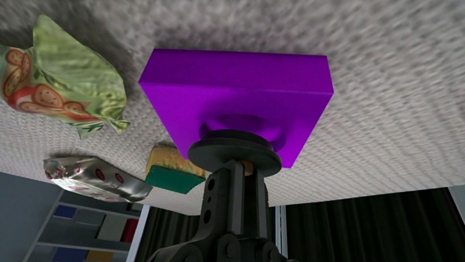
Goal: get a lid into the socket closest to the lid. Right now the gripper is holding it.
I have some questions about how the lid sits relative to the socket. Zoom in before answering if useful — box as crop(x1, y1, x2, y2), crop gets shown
crop(150, 20, 330, 200)
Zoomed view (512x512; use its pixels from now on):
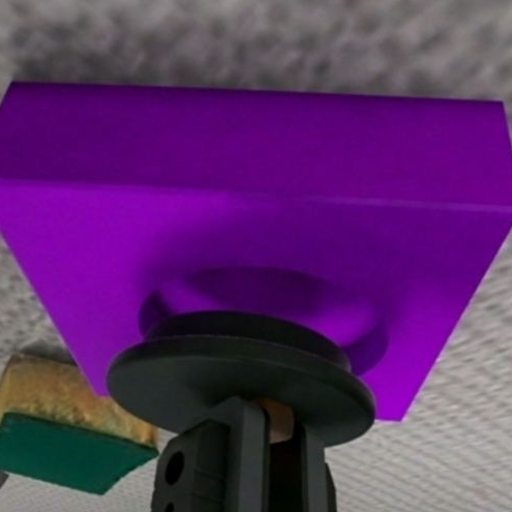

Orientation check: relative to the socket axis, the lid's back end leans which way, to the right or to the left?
Left

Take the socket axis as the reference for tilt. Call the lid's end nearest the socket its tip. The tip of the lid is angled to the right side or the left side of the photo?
It is angled to the right side.
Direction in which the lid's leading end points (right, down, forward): [0.13, -0.88, 0.46]
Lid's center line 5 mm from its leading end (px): [241, 380]
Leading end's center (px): [244, 360]
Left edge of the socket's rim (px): [139, 327]
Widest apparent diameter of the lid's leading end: 210 px
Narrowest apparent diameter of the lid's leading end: 85 px

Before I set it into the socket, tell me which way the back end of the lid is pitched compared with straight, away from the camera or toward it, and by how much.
Away from the camera by 3°

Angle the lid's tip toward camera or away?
away

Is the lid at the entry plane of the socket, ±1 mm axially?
No
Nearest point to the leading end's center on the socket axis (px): [257, 377]
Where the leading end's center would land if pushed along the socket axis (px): [248, 322]

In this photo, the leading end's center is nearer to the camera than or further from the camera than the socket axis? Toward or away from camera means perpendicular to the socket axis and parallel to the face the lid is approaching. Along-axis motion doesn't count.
Nearer

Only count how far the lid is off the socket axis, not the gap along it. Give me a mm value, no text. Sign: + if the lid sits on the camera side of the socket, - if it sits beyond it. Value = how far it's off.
8.2
